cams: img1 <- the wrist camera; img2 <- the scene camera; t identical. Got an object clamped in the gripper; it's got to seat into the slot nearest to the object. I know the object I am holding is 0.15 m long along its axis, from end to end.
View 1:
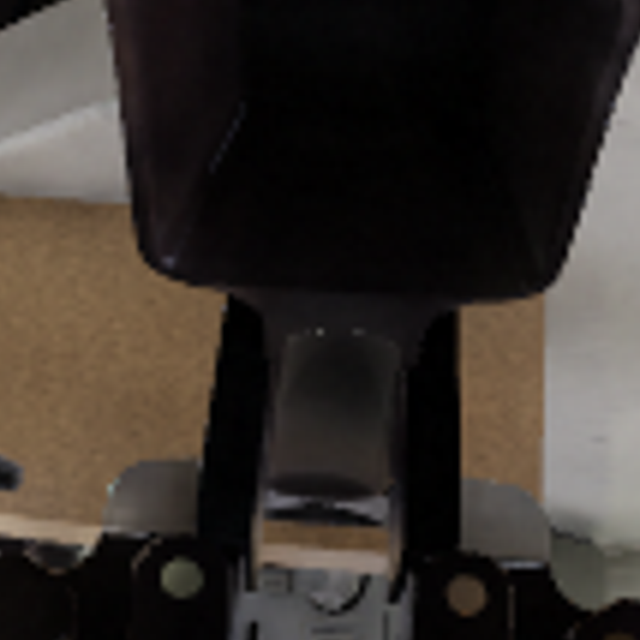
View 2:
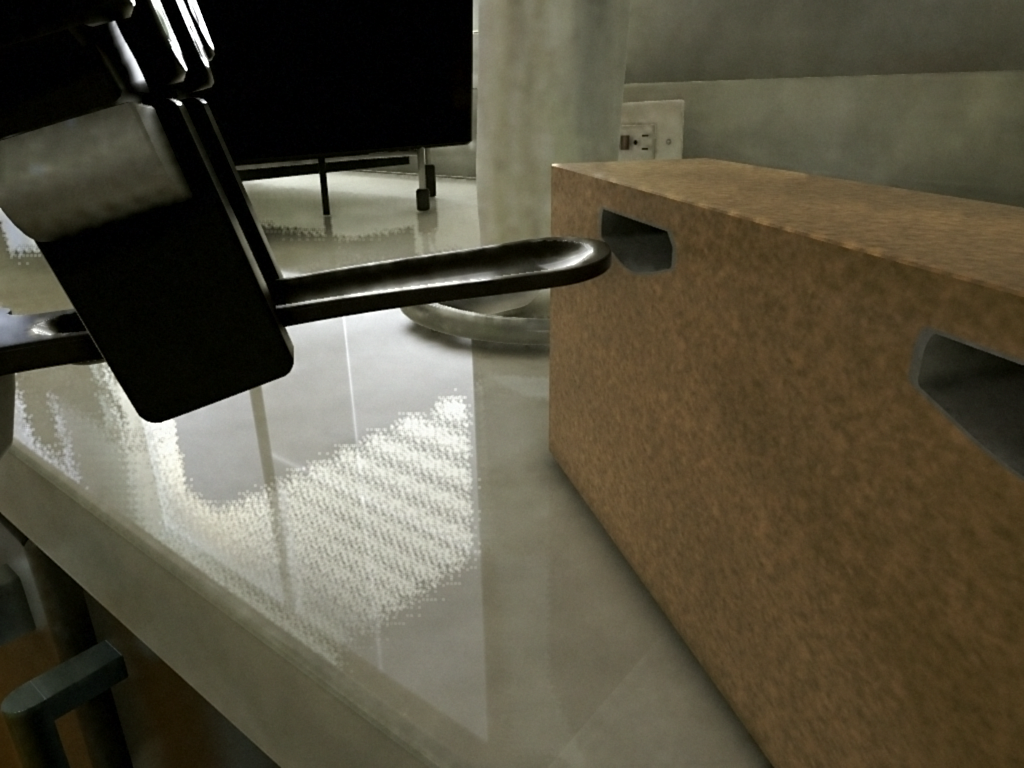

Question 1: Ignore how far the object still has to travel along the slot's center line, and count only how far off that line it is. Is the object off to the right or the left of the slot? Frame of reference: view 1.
It's off to the left.
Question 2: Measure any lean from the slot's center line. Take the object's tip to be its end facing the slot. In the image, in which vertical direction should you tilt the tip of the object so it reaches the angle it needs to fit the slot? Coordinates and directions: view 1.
Up
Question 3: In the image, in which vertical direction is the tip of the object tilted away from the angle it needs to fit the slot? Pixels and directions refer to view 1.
Down
